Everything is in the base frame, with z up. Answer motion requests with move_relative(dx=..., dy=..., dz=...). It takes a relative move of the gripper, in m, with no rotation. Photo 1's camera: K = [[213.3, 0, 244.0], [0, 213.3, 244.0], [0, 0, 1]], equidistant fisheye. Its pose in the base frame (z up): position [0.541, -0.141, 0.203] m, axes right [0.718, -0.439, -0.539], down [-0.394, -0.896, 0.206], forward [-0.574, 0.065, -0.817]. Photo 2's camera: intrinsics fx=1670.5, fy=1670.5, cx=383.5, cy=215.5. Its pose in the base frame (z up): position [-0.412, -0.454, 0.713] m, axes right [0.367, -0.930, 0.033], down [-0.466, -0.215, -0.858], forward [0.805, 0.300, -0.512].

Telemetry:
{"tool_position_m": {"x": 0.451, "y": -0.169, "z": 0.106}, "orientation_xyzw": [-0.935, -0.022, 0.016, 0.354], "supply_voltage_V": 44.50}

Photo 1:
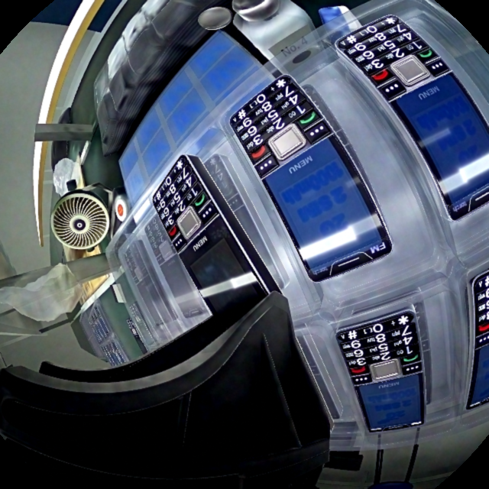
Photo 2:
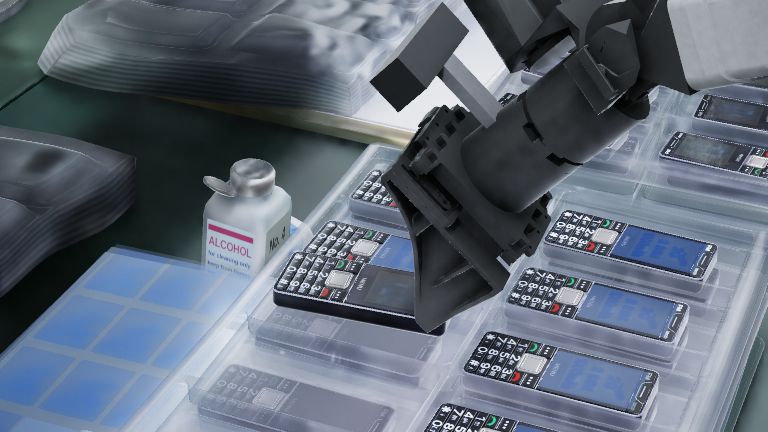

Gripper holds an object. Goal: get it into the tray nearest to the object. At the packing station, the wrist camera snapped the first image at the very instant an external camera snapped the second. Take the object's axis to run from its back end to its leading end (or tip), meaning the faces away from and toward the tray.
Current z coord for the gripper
0.106

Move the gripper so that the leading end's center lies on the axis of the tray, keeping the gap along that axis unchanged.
move_relative(dx=-0.001, dy=0.000, dz=0.000)
